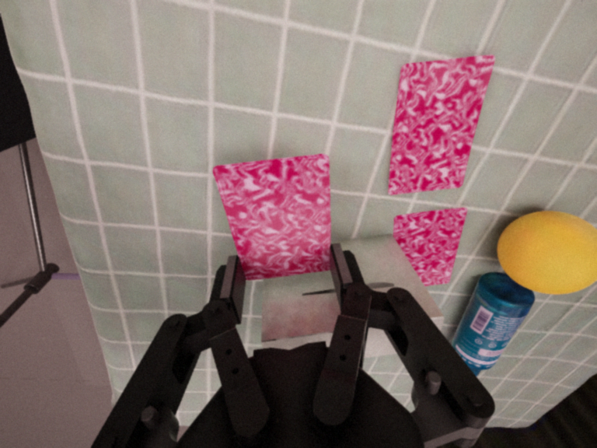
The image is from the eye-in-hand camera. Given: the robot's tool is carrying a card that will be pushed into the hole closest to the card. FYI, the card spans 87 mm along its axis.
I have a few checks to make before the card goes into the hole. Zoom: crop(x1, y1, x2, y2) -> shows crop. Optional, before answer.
crop(110, 80, 420, 390)
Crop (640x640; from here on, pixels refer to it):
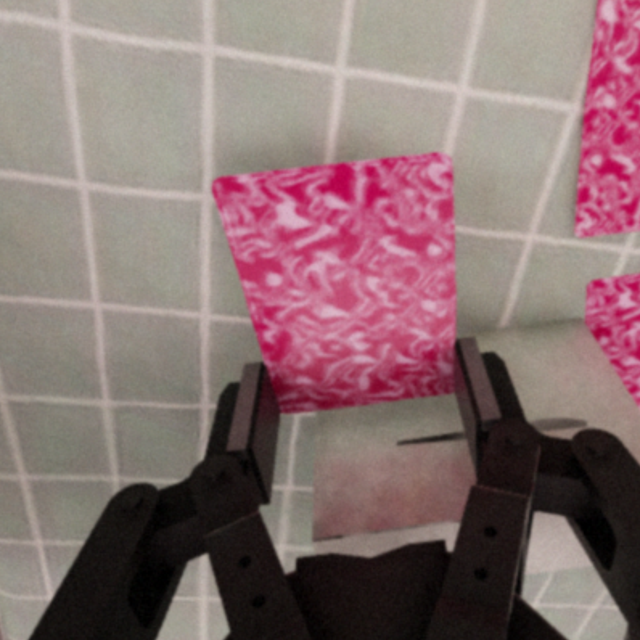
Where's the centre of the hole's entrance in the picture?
(490, 430)
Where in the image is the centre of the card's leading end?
(368, 404)
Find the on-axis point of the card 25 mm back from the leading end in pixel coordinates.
(360, 351)
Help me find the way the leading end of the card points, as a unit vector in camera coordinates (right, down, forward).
[0.07, 0.75, 0.65]
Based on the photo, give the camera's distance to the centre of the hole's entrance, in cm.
19.8 cm
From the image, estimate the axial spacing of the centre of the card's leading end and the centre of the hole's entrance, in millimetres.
12
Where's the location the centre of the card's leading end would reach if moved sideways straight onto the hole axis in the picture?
(490, 404)
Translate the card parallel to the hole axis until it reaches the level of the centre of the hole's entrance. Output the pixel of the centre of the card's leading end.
(372, 430)
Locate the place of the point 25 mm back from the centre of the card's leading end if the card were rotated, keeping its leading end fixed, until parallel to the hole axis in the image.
(359, 344)
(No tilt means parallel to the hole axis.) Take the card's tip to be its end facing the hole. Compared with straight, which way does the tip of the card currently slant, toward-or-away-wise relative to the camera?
Away from the camera
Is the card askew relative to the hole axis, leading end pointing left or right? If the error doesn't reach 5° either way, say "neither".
neither
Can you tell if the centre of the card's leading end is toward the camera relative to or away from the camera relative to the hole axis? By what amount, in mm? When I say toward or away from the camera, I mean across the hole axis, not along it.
4 mm away
